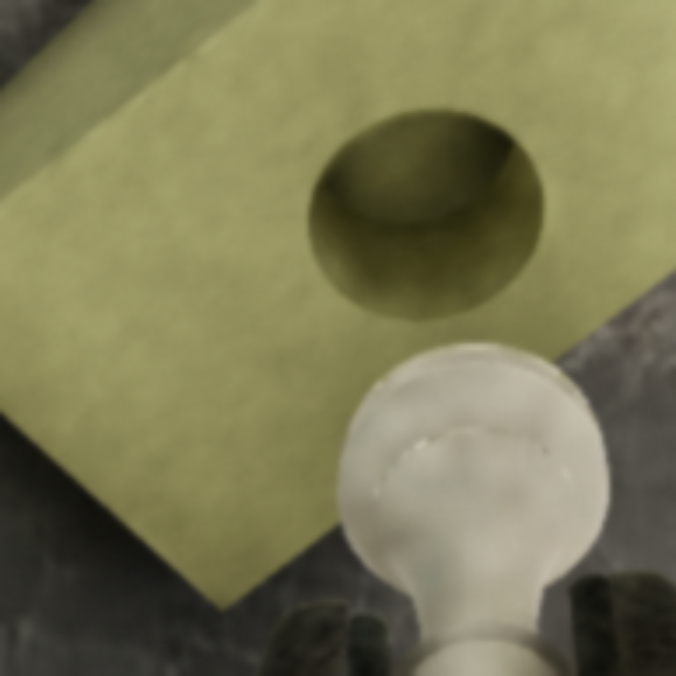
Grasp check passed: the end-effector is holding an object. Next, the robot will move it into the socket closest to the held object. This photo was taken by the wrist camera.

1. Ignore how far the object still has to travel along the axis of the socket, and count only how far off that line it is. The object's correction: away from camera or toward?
Away from the camera.
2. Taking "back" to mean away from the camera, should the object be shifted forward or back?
back
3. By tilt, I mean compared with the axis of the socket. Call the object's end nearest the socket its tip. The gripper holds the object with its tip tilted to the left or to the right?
The tip is tilted to the right.
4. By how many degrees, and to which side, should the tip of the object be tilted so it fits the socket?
5° to the left
